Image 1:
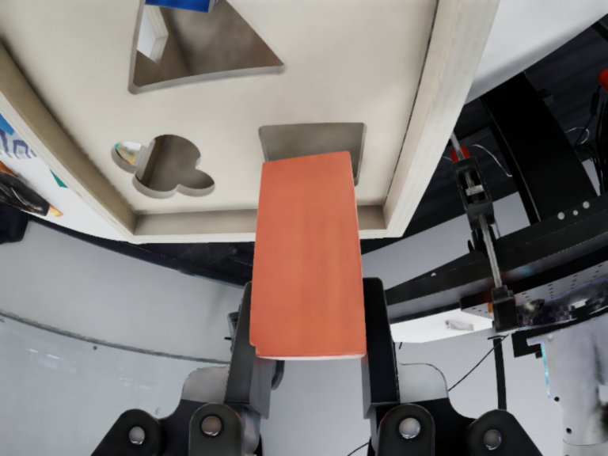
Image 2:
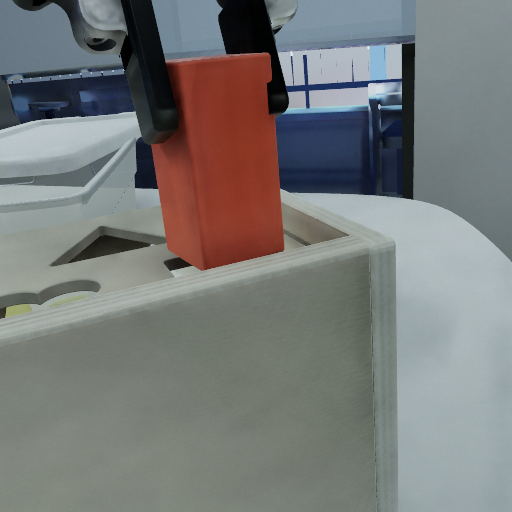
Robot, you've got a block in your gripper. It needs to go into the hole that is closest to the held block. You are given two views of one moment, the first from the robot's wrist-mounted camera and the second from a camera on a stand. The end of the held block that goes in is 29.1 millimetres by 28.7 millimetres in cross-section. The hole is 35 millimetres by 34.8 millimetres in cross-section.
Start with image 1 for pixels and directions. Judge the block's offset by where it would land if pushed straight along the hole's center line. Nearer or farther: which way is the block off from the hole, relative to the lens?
Farther

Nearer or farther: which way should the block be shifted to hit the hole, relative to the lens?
Nearer

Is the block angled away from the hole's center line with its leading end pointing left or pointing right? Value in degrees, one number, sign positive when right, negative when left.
0

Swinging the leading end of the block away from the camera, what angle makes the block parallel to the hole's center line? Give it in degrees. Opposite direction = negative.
1

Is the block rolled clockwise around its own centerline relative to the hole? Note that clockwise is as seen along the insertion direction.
no

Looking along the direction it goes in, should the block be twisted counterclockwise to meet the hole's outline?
No.

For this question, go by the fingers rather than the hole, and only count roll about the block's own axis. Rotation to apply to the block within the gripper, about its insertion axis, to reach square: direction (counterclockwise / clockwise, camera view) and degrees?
clockwise, 7°

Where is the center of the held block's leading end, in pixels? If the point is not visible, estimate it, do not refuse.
(312, 180)

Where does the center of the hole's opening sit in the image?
(313, 159)

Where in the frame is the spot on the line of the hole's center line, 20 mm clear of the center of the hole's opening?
(314, 206)

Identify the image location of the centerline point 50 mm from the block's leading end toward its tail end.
(316, 323)

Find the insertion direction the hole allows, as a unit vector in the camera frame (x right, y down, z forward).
[0.00, -0.89, 0.46]

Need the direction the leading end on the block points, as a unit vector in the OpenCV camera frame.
[-0.01, -0.89, 0.45]

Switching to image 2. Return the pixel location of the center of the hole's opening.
(224, 265)

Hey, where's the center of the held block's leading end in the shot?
(224, 251)

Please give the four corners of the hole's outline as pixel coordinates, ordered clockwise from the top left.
(162, 261), (252, 240), (293, 269), (190, 295)

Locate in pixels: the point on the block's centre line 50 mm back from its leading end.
(207, 93)

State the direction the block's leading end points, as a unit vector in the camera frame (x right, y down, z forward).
[0.08, 0.93, 0.36]

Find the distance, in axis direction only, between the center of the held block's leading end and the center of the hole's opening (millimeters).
6 mm

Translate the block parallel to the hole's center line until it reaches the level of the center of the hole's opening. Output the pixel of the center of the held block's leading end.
(227, 269)

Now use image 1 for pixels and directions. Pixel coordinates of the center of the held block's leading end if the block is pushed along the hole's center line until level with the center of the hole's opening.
(312, 166)
